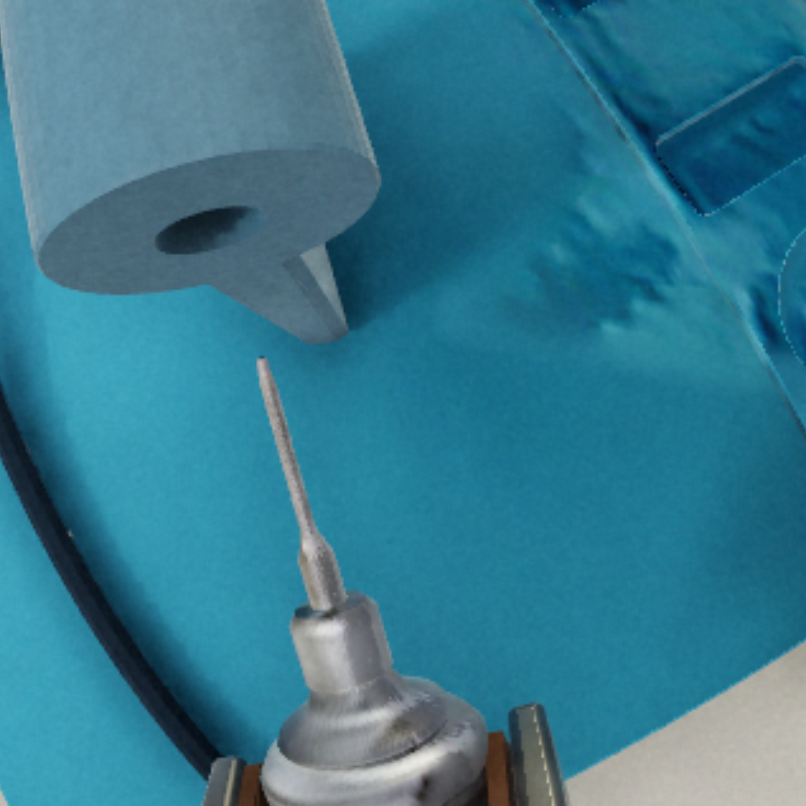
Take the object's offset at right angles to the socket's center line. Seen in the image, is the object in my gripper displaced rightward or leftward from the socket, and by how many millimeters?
Rightward, 2 mm
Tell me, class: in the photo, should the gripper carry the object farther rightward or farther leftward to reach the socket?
It should carry it farther leftward.
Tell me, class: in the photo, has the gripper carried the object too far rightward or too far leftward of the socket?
It has carried it too far rightward.
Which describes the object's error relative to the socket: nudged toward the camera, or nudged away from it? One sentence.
It's nudged toward the camera.
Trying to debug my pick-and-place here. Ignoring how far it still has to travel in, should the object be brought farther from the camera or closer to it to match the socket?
Farther
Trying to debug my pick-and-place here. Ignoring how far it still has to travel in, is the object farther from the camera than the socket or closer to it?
Closer
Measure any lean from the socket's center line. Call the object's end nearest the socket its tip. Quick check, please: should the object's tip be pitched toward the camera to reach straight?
No
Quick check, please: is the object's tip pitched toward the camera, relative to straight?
Yes
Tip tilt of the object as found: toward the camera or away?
As found, the tip is tilted 13.8° toward the camera.
